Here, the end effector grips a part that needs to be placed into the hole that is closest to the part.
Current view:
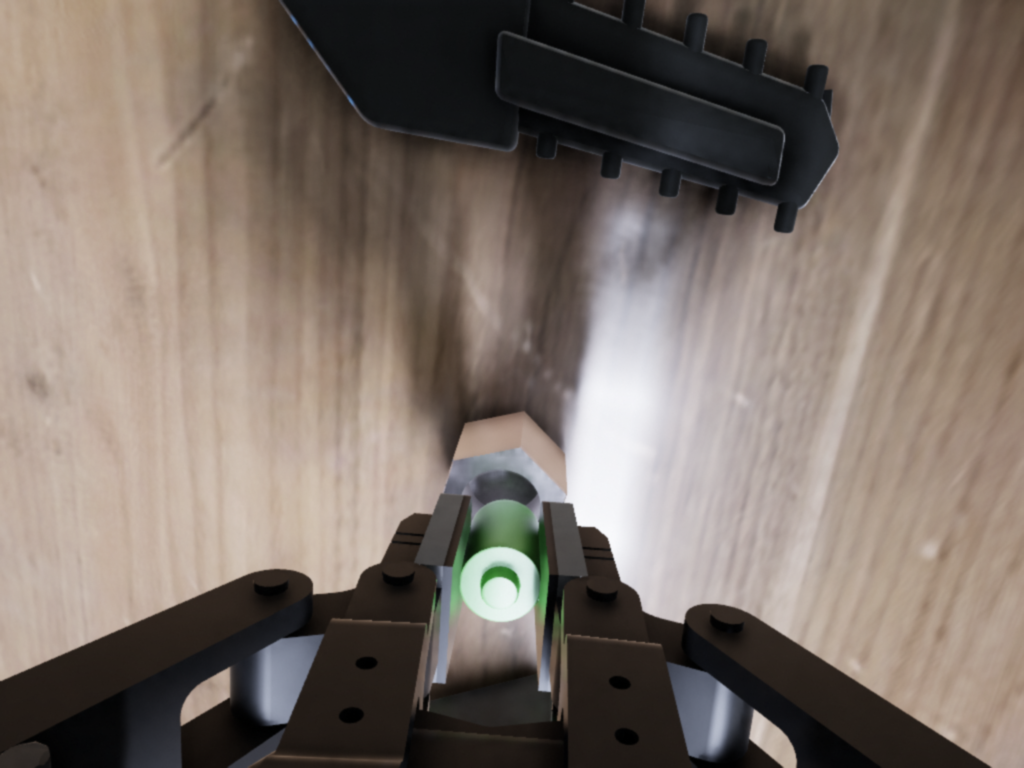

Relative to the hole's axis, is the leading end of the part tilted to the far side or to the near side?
Far side

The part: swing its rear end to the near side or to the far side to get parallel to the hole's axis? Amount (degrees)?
Far side, 4°

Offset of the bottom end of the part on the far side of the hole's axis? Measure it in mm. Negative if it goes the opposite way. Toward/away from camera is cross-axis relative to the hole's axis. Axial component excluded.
4.2

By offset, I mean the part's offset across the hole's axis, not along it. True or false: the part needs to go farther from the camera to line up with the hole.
False
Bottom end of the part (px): (505, 532)
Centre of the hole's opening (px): (500, 506)
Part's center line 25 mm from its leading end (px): (500, 586)
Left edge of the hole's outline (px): (459, 501)
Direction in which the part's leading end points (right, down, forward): [0.03, -0.22, 0.98]
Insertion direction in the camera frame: [0.05, -0.29, 0.96]
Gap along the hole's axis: 3.9 mm
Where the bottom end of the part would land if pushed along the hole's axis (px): (506, 524)
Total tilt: 4°
